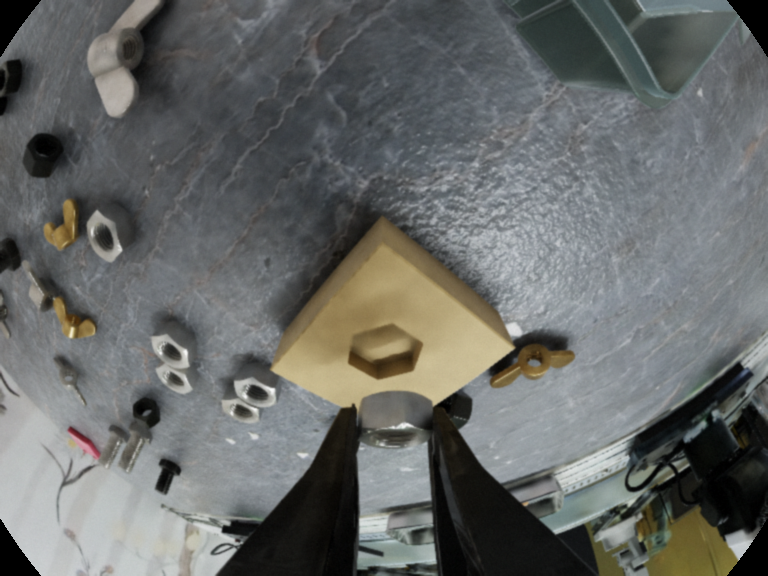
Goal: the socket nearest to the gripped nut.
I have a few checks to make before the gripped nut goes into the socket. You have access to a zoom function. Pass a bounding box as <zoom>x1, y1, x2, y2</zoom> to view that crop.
<zoom>300, 300, 470, 470</zoom>
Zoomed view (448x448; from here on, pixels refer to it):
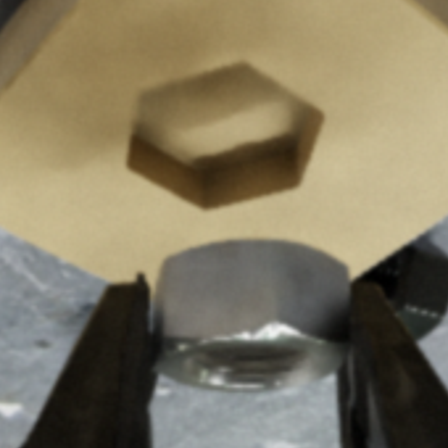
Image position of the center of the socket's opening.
(223, 142)
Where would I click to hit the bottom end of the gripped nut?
(247, 275)
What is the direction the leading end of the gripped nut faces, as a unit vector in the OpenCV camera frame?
[-0.02, -0.70, 0.72]
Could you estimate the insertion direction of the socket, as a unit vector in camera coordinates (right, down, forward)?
[-0.01, -0.53, 0.85]
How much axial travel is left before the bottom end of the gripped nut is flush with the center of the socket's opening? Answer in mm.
19.6 mm
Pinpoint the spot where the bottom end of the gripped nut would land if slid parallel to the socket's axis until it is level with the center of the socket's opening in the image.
(243, 169)
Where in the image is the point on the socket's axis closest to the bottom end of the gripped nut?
(224, 249)
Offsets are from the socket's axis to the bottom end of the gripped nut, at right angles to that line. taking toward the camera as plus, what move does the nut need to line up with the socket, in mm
+5.7 mm
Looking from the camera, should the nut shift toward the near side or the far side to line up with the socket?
Near side
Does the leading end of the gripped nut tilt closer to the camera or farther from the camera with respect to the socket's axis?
Closer
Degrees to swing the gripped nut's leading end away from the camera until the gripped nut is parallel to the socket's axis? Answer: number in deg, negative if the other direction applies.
12.0
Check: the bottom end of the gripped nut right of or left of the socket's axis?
Right
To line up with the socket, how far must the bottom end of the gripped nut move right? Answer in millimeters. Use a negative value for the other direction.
-2.9
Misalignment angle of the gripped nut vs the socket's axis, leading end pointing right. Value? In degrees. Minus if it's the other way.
-0.4
